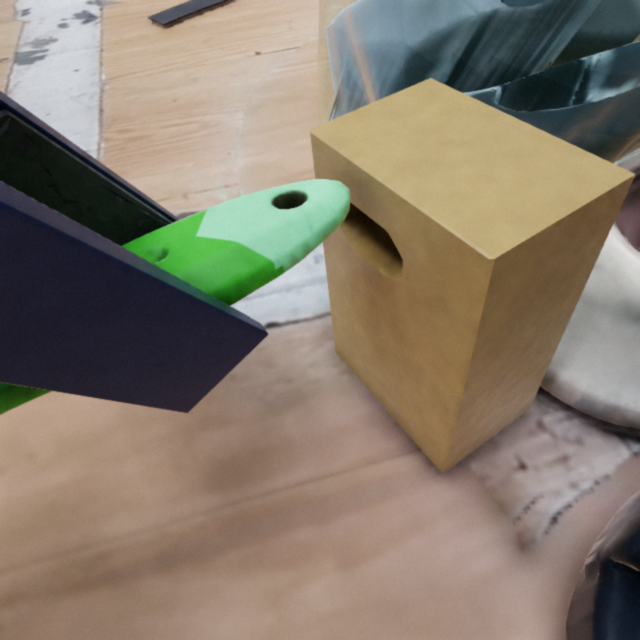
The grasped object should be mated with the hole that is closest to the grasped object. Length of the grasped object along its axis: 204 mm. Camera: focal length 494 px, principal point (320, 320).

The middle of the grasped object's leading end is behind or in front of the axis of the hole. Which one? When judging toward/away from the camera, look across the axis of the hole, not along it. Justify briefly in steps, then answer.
Leading end at (345, 191), hole at (368, 240)
Gap along the axis ≈ 4.8 mm
Pushed straight in, it lands at (360, 183)
Its miss has a component of 17.6 px toward the viewer
Scale that way ≈ 1.76 px/mm
Offset = 17.6 / 1.76 = 10.0 mm
=> In front

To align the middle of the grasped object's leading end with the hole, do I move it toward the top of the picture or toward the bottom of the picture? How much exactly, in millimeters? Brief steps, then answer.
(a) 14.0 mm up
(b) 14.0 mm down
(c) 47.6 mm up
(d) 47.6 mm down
Leading end at (345, 191), hole at (368, 240)
Gap along the axis ≈ 4.8 mm
Pushed straight in, it lands at (360, 183)
Its miss has a component of 53.2 px toward the top of the picture
Scale that way ≈ 3.8 px/mm
Offset = 53.2 / 3.8 = 14.0 mm
=> b

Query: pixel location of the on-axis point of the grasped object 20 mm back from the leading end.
(277, 224)

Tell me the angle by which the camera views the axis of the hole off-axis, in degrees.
63

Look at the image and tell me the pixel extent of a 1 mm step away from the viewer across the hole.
1.6

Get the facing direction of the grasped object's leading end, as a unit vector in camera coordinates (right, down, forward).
[0.83, -0.48, 0.29]

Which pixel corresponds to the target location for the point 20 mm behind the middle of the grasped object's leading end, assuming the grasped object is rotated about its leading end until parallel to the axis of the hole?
(277, 224)
